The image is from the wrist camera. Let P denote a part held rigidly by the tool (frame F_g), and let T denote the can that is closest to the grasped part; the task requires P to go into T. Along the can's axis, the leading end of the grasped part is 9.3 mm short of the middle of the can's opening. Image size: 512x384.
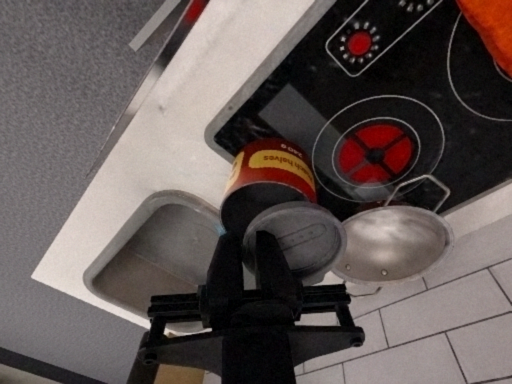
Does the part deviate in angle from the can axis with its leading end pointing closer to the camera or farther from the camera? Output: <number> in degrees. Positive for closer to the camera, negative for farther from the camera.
-5
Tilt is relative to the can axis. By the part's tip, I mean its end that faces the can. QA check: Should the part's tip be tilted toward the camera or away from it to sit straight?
The tip should be tilted 5° toward the camera.
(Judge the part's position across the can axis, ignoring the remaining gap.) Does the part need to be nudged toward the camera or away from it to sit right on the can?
Toward it
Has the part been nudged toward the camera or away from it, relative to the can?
Away from it
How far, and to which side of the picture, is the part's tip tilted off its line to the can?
10° to the left
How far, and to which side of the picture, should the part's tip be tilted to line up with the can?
10° to the right
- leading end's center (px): [291, 239]
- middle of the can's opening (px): [268, 220]
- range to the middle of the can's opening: 19.2 cm
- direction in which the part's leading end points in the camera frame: [-0.08, -0.56, 0.82]
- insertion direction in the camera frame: [0.09, -0.63, 0.77]
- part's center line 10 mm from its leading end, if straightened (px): [291, 251]
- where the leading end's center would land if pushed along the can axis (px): [291, 228]
